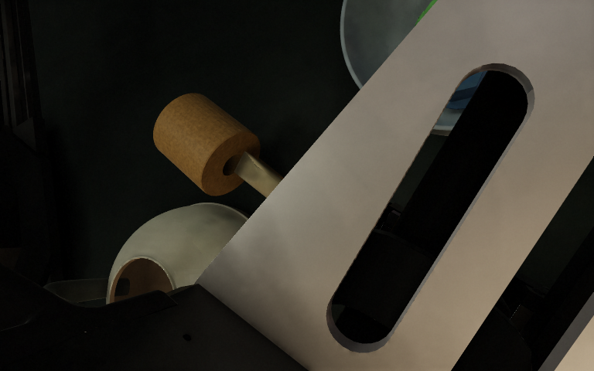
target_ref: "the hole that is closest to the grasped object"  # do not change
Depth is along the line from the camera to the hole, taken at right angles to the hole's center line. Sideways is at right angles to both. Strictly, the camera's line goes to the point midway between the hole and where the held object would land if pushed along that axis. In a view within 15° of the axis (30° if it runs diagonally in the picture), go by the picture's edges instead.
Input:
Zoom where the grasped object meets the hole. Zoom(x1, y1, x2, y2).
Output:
zoom(200, 120, 300, 220)
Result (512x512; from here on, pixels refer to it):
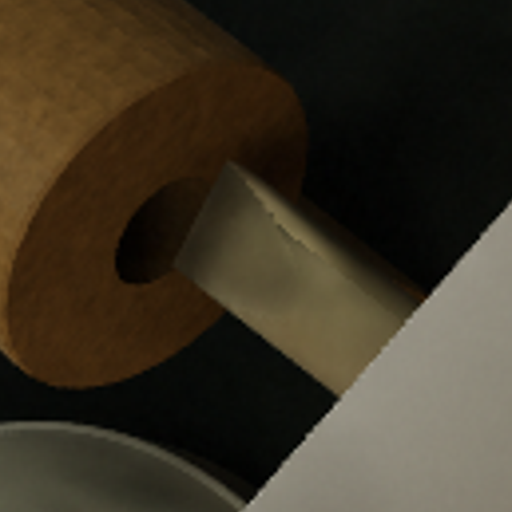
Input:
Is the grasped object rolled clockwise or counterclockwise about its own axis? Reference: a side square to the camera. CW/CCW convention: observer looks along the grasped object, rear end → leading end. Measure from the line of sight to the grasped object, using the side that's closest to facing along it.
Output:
Counterclockwise
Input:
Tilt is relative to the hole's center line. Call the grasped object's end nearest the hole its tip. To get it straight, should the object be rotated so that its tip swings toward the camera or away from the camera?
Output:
Toward the camera
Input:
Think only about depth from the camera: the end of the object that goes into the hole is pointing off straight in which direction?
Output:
Away from the camera
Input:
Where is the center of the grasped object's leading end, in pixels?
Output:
(206, 214)
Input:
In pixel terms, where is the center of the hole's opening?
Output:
(164, 231)
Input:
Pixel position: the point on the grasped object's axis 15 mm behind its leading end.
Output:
(284, 275)
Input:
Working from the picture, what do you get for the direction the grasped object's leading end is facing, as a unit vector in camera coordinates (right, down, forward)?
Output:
[-0.62, -0.46, 0.63]
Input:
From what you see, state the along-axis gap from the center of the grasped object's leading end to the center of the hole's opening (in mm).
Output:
1.1
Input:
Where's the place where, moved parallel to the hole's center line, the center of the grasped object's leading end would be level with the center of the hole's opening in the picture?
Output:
(199, 208)
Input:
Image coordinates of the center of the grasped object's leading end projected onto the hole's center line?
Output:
(171, 236)
